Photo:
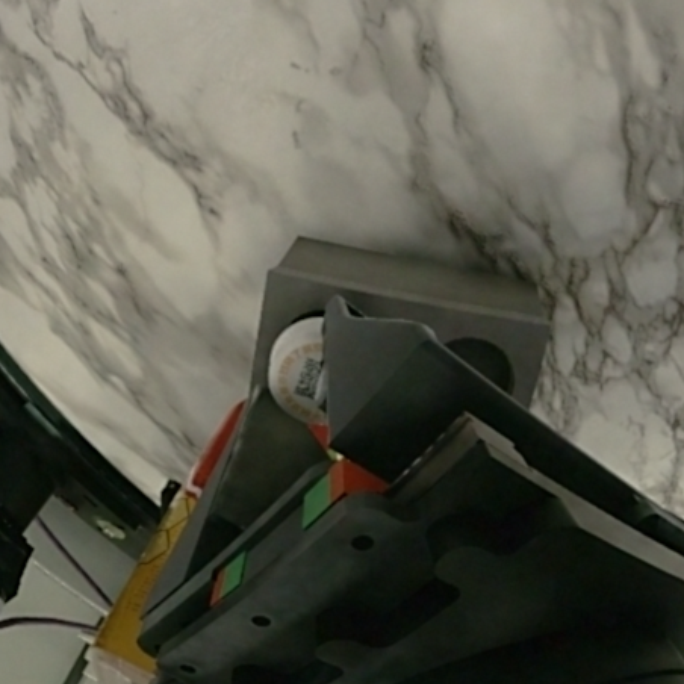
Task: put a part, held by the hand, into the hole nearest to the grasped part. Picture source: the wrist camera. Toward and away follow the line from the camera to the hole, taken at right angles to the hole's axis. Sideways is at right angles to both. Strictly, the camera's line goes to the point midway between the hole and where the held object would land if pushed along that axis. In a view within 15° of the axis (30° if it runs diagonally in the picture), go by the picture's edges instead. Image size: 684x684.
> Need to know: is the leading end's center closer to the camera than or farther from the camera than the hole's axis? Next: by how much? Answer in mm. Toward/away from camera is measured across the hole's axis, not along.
0 mm
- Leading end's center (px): (321, 364)
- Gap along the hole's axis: 6 mm
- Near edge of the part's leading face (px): (345, 323)
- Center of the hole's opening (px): (325, 357)
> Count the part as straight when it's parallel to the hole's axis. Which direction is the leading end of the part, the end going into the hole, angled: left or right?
left
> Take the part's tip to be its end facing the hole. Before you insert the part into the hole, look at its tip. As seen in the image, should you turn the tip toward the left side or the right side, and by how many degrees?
The right side, 11 degrees
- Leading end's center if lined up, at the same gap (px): (321, 363)
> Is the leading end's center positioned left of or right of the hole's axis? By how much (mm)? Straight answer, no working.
0 mm
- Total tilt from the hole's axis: 11°
